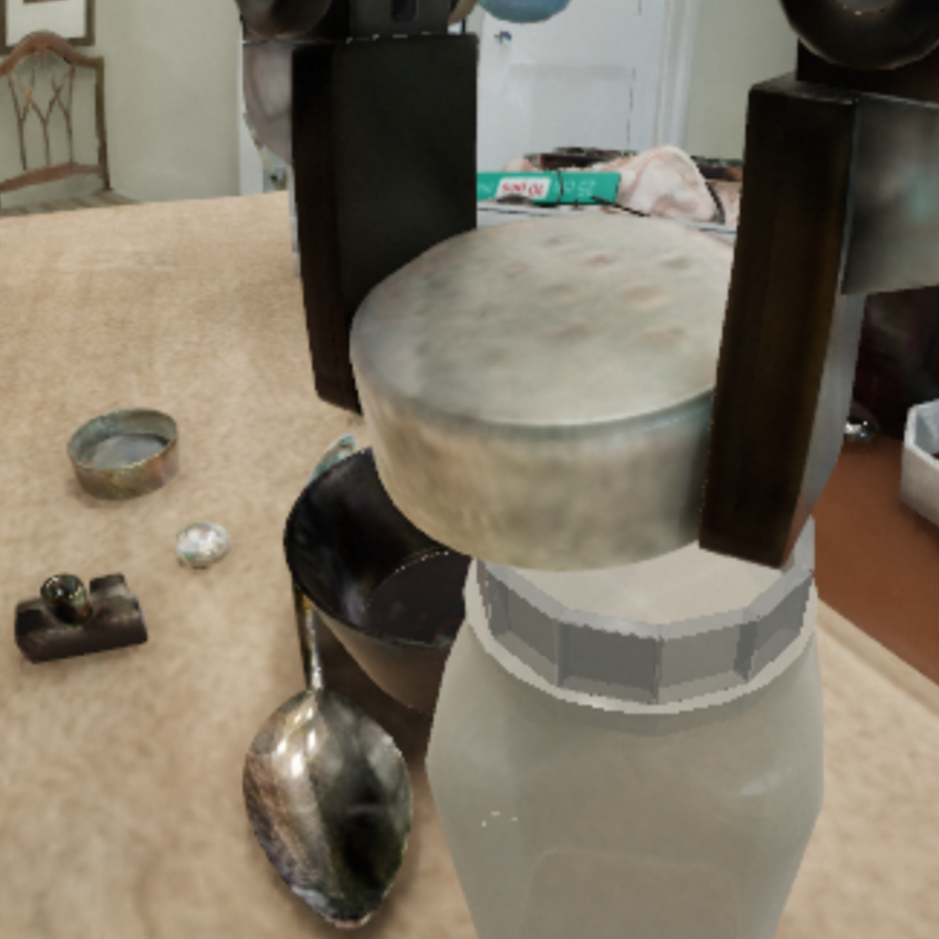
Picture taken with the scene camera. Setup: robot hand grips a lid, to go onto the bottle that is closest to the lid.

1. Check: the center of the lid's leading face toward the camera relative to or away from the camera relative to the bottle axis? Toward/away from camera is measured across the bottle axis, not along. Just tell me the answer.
Away
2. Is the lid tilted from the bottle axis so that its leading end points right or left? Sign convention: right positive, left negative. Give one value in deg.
4
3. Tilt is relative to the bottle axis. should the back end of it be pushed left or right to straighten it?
right
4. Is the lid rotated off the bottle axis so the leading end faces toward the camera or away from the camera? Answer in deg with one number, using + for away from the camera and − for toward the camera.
9
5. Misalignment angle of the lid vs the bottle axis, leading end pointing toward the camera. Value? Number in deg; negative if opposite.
-9
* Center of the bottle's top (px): (646, 519)
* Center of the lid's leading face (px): (575, 430)
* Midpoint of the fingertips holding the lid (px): (571, 443)
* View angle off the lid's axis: 52 deg
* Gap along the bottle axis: 7.9 mm
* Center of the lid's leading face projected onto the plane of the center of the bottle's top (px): (574, 494)
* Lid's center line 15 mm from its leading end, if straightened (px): (580, 290)
